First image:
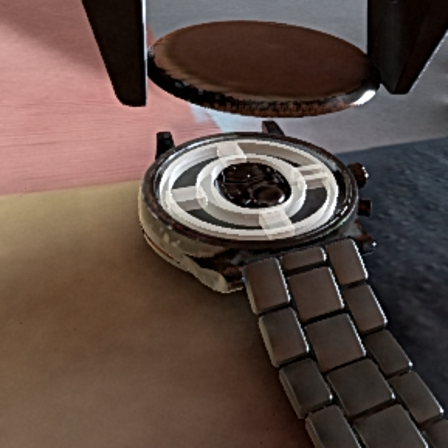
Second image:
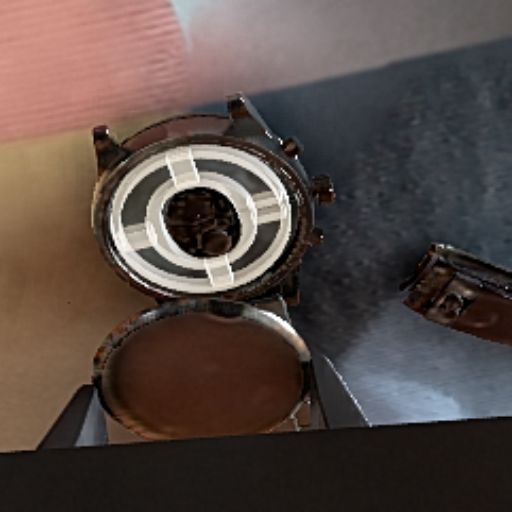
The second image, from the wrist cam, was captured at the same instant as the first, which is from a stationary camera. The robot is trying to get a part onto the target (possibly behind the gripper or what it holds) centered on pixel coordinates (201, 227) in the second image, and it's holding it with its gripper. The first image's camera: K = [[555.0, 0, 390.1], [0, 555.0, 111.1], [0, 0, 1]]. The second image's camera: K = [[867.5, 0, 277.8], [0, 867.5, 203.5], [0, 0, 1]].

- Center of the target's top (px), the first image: (252, 180)
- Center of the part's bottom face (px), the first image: (267, 68)
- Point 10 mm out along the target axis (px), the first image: (255, 138)
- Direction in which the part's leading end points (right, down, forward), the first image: [-0.16, 0.89, 0.43]
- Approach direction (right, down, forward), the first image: [-0.17, 0.90, 0.41]
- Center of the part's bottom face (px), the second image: (203, 374)
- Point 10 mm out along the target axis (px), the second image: (202, 259)
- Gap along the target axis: 0.0295 m
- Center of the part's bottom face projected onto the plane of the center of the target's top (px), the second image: (201, 266)
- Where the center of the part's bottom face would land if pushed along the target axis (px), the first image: (256, 209)

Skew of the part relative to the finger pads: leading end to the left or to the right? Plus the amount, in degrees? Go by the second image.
Hard to tell from this view: probably between 12° left and 24° right. I'd look again from closer, or from another side.

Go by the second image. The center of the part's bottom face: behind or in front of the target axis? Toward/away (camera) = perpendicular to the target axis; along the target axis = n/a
Behind

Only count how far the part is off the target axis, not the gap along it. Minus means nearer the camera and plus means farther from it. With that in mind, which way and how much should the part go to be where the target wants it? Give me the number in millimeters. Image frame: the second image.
-10.3 mm
